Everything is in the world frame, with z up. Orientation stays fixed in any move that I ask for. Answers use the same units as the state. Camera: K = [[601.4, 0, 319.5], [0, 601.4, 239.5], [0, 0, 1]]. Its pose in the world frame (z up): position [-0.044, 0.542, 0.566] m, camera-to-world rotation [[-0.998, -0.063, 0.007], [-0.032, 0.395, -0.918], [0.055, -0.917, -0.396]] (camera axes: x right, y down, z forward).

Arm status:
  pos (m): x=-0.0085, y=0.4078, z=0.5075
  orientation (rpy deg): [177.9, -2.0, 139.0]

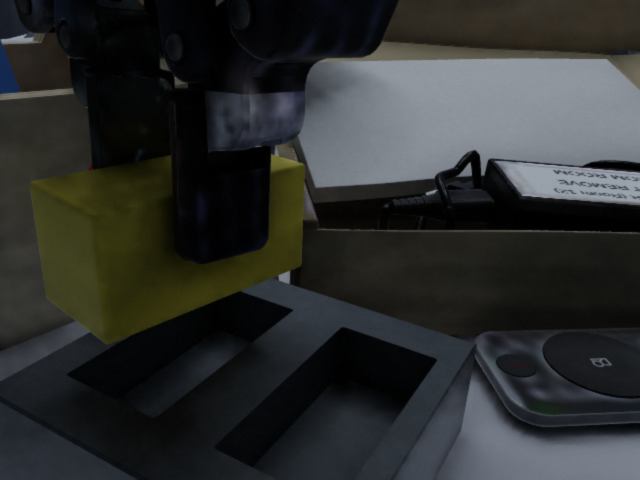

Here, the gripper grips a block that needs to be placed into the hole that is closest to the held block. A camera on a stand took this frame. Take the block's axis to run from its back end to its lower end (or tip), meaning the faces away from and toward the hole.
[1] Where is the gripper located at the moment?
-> x=-0.0085, y=0.4078, z=0.5075
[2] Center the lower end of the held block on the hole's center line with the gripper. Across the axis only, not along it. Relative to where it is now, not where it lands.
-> x=-0.0002, y=-0.0056, z=0.0000
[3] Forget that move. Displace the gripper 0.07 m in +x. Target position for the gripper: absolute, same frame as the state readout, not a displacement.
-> x=0.0615, y=0.4078, z=0.5075
